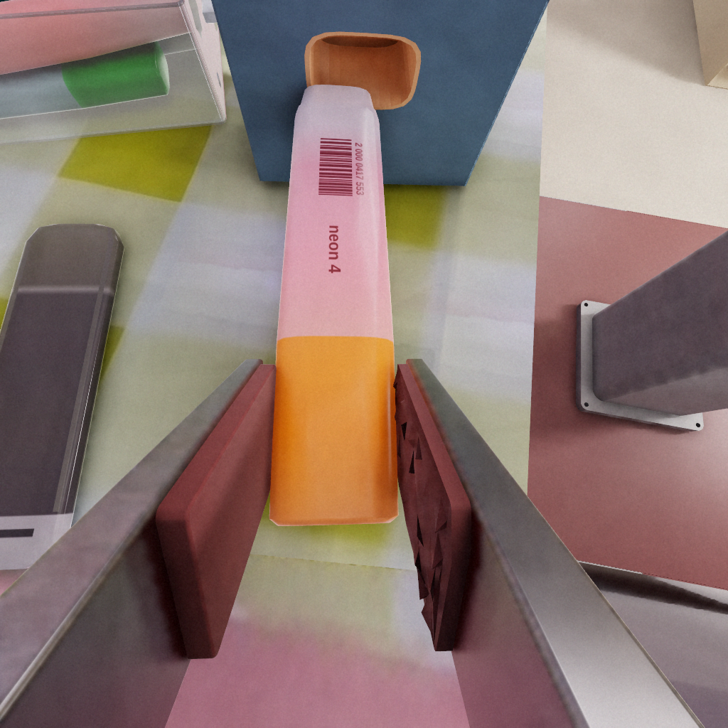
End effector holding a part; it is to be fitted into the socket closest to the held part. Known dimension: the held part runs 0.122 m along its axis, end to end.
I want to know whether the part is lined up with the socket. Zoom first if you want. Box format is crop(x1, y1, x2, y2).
crop(140, 0, 590, 450)
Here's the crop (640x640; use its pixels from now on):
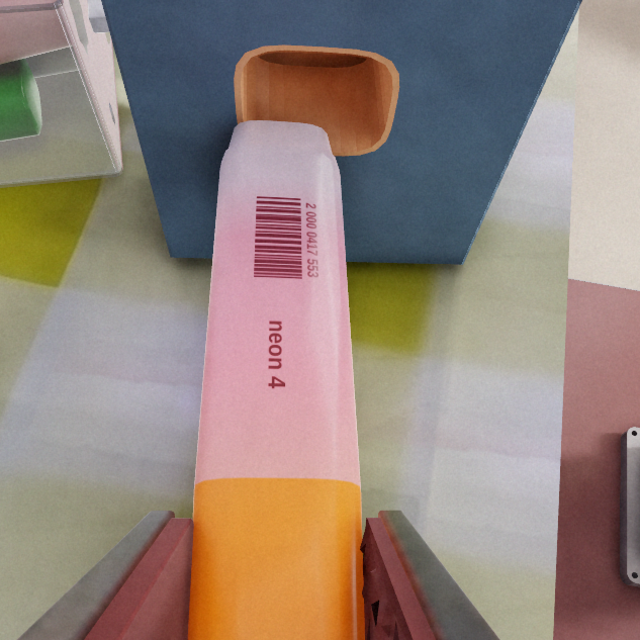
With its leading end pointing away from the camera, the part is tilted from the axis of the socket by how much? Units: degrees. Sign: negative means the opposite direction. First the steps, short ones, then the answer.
If it were straight, the part would be seen about 37° from end-on
It's seen about 32° from end-on
Its rear end leans 37 - 32 = 5° closer to the camera, so its leading end points farther from the camera
Final answer: 5
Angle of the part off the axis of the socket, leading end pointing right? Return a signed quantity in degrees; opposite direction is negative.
1
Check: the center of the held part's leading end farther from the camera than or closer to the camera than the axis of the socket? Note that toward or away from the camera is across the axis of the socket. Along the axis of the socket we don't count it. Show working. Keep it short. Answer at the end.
Leading end at (280, 146), socket at (316, 106)
Gap along the axis ≈ 1.5 mm
Pushed straight in, it lands at (280, 141)
Its miss has a component of 34.1 px farther from the camera
Scale that way ≈ 4.76 px/mm
Offset = 34.1 / 4.76 = 7.2 mm
Final answer: farther
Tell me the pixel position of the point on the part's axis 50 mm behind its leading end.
(279, 321)
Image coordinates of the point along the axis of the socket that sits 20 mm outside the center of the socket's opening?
(319, 178)
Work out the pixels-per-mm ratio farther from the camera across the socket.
5.1
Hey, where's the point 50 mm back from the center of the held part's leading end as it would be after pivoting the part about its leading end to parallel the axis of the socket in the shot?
(285, 337)
